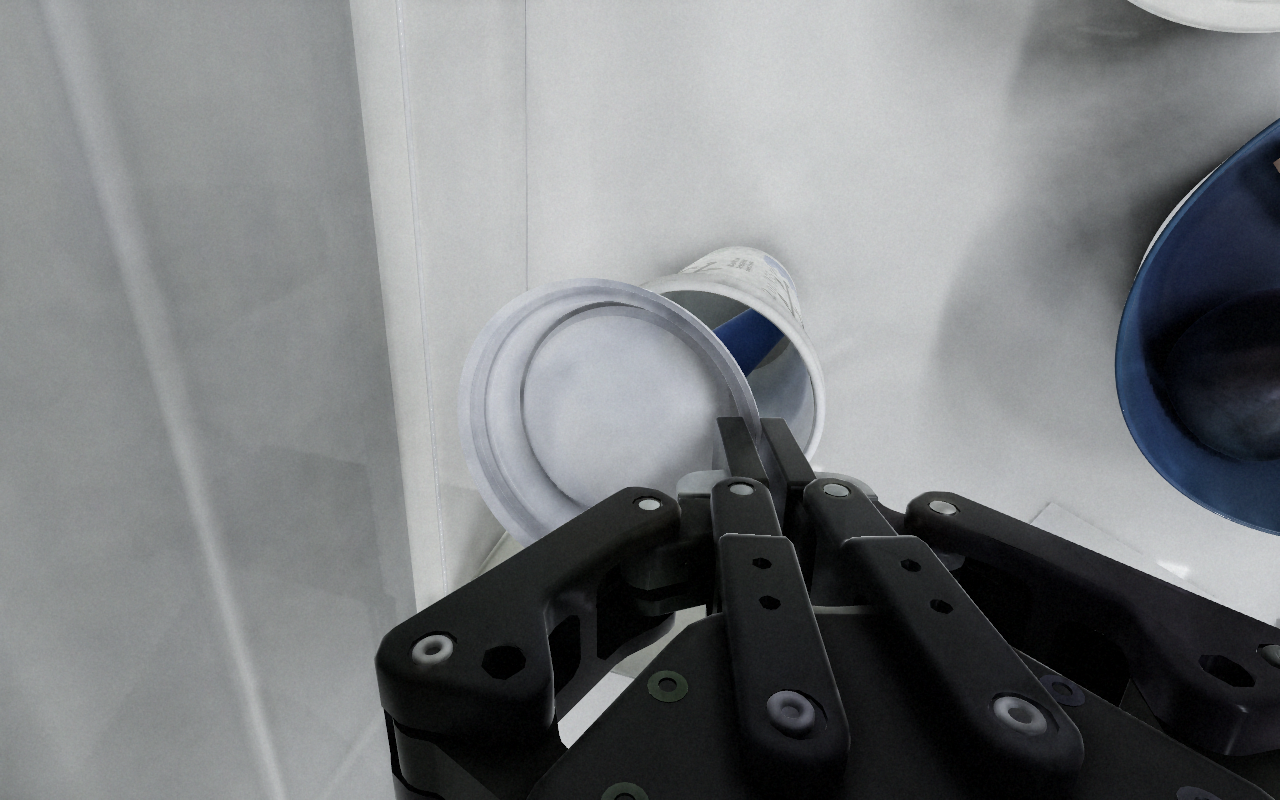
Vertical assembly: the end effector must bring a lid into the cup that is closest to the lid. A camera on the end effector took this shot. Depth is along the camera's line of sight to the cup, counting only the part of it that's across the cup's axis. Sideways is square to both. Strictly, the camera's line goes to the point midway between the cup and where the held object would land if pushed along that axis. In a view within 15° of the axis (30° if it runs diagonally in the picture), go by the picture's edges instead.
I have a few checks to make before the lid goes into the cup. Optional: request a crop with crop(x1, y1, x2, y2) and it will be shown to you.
crop(310, 150, 940, 780)
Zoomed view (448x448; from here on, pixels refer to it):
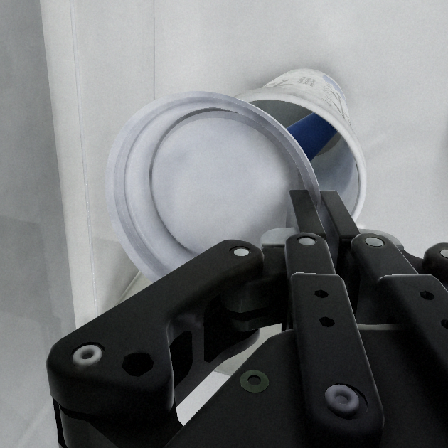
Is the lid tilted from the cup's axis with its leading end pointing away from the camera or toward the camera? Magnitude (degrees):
away, 4 degrees
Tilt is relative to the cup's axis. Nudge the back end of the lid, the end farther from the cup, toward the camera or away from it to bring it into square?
Away from it
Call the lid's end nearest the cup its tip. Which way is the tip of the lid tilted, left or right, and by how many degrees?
Right, 7 degrees
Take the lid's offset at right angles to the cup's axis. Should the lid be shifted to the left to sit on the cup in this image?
No
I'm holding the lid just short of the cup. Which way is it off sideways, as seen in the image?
Left.
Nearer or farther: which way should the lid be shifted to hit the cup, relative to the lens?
Farther
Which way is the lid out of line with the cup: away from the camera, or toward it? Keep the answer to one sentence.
It is out of line toward the camera.
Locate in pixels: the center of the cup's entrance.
[272, 181]
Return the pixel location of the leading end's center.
[224, 192]
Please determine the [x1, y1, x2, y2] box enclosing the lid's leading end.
[148, 106, 309, 269]
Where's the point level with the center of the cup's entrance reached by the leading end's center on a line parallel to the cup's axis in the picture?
[244, 159]
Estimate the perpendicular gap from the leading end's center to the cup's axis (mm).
18 mm
